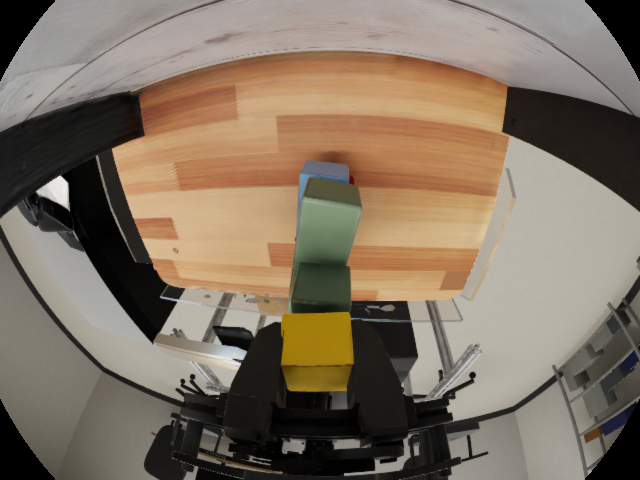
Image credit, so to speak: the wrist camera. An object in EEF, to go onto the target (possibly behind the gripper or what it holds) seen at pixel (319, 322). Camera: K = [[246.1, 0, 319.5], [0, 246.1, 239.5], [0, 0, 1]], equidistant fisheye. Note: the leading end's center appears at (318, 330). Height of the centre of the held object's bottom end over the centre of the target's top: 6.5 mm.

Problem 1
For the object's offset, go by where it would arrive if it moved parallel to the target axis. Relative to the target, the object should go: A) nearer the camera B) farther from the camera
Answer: B

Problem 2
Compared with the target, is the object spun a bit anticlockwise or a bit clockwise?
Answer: anticlockwise

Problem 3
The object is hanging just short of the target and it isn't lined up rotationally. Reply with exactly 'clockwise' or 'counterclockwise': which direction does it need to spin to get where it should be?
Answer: clockwise

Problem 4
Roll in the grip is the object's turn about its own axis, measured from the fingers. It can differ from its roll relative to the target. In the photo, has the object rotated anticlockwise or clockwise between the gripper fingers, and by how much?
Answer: It has rotated 4° anticlockwise between the fingers.

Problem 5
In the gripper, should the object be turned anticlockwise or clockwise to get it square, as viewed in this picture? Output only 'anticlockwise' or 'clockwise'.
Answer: clockwise

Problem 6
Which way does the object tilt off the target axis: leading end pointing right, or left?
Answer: Left

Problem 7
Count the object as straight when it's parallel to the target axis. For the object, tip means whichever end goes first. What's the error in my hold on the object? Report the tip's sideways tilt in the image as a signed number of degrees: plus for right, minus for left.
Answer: -4°
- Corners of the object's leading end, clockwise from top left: (281, 312), (350, 310), (349, 344), (291, 346)
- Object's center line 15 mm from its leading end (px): (317, 358)
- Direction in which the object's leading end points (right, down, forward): [0.01, -0.57, 0.82]
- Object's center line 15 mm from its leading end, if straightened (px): (315, 357)
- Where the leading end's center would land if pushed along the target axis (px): (319, 320)
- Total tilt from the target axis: 4°
